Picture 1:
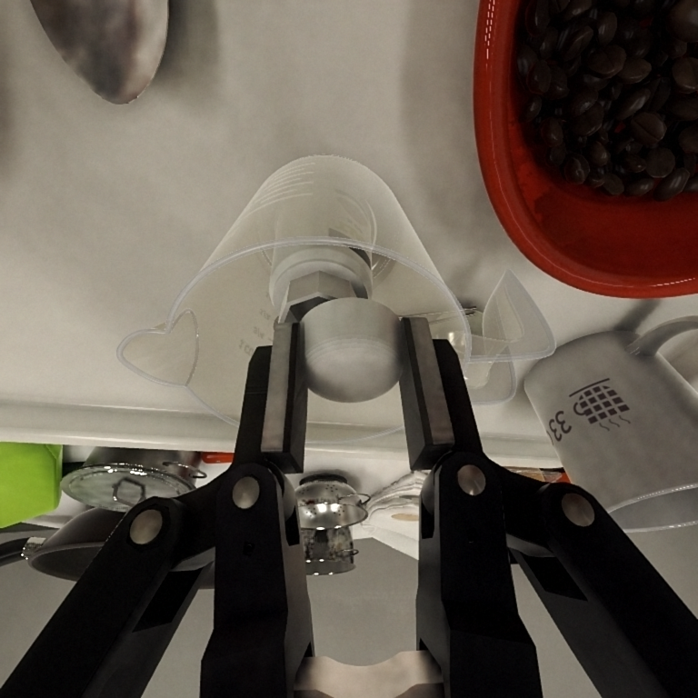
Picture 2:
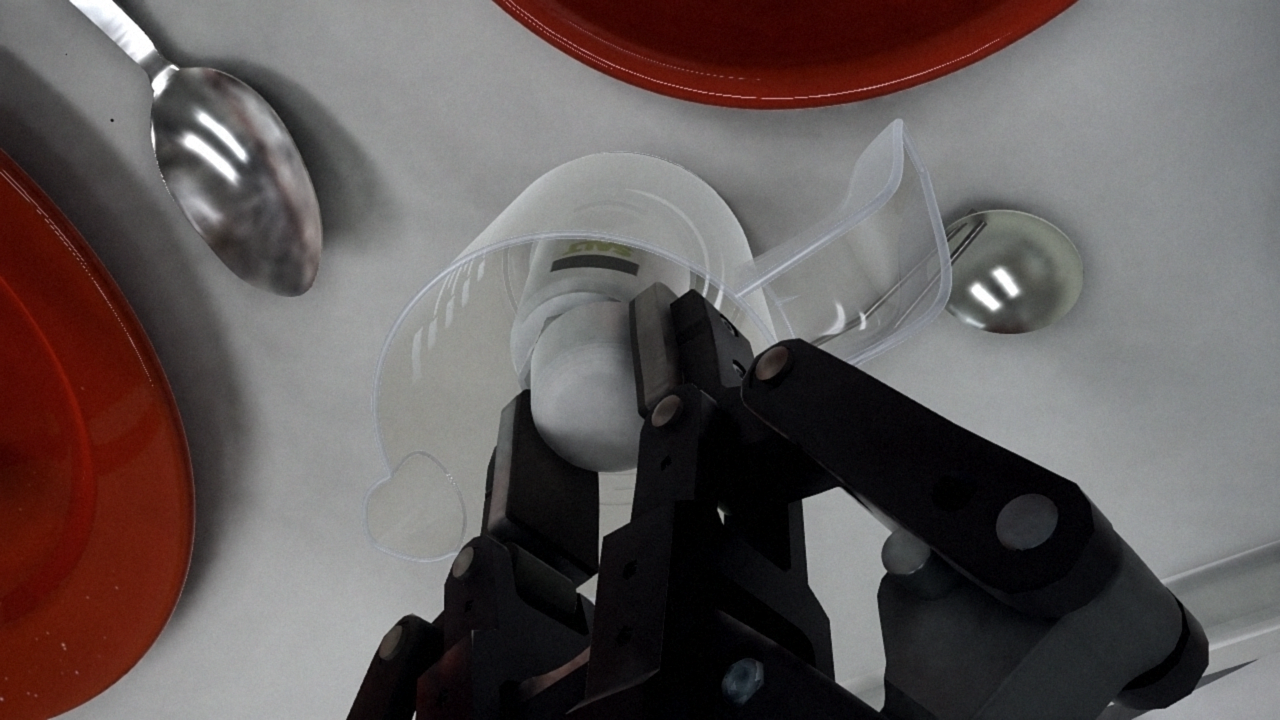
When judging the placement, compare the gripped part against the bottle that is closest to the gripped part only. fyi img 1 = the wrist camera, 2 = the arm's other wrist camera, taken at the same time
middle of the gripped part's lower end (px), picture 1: [349, 337]
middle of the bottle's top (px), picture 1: [319, 326]
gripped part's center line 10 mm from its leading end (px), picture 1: [351, 363]
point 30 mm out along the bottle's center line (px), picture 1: [315, 407]
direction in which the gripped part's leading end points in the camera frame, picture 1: [-0.04, -0.77, 0.64]
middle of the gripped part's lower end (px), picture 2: [611, 374]
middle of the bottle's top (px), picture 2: [580, 386]
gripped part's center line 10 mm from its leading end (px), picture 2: [608, 400]
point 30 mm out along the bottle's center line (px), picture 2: [557, 466]
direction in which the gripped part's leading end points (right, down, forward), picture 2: [0.03, -0.50, 0.87]
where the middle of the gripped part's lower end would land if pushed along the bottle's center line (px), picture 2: [614, 362]
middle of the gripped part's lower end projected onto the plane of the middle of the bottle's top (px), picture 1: [349, 326]
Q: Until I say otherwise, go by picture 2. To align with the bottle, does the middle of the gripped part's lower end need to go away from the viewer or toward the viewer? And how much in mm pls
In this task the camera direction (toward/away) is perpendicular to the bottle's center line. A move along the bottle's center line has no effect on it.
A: away, 7 mm
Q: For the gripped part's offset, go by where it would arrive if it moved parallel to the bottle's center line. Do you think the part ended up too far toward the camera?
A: Yes
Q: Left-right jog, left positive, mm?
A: 6 mm
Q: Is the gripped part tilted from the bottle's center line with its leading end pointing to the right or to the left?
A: left
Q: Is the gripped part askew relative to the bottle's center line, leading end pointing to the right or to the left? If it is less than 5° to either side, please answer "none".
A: none
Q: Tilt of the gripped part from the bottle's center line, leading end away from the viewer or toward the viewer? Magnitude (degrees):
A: toward, 1.9°
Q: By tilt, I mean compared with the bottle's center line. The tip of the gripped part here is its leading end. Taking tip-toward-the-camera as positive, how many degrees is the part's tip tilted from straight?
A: 1.9 degrees
